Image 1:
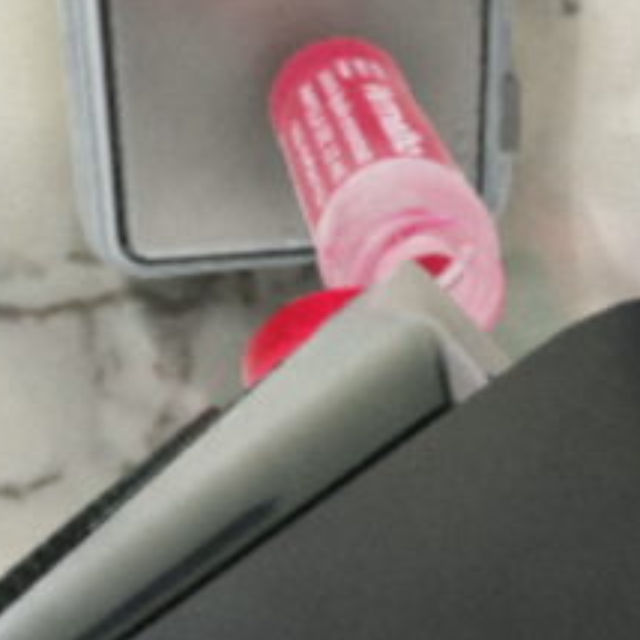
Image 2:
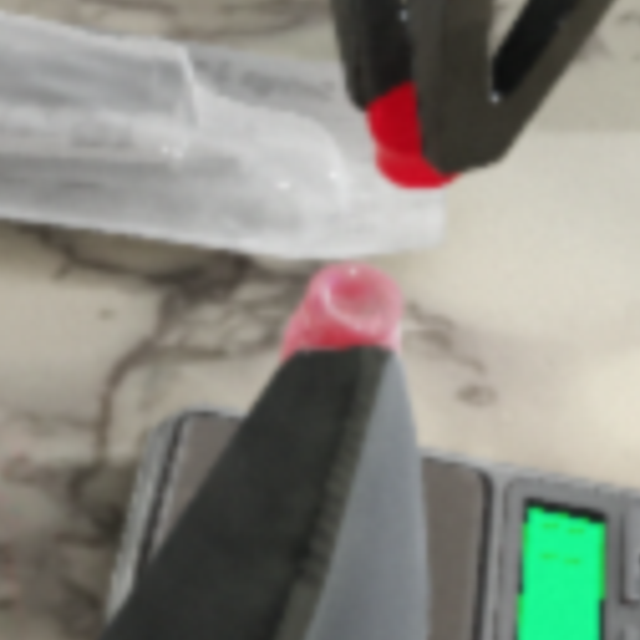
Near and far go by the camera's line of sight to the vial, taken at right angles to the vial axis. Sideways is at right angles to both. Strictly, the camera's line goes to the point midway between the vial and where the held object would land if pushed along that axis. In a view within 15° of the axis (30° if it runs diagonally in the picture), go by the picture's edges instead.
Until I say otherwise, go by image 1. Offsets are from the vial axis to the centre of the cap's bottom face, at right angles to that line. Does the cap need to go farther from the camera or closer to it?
Farther from the camera, by 9.1 mm.
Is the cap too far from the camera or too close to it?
Too close to the camera, by 9.1 mm.
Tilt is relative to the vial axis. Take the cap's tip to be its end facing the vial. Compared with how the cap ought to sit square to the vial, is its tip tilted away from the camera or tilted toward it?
Toward it
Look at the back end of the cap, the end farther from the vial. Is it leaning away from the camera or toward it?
Away
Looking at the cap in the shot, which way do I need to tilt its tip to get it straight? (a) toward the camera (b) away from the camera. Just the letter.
b
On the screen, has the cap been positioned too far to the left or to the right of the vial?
It has been positioned too far to the left.
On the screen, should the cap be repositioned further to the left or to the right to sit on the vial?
It should be repositioned further to the right.
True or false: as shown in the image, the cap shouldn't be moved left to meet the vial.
True
